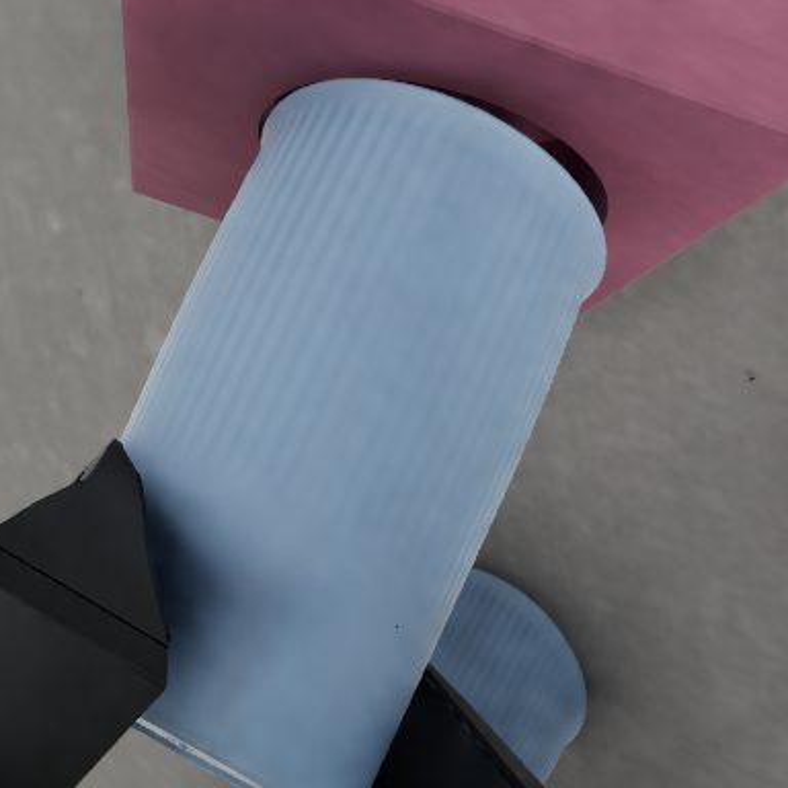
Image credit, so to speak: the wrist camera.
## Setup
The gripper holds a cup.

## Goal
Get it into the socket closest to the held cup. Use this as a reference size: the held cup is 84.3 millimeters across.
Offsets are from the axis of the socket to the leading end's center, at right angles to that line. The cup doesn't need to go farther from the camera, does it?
Yes, it does.
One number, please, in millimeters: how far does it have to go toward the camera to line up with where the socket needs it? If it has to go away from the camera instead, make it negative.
-5.3 mm
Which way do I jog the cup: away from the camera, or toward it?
away
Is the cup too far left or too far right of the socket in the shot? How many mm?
Right, 1.2 mm
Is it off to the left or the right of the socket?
right
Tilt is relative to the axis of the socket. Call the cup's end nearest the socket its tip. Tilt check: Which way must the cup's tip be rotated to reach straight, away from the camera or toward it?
The tip must be rotated 8° toward the camera.
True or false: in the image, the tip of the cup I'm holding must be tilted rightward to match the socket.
False
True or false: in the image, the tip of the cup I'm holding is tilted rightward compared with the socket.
True
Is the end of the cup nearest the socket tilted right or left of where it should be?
right
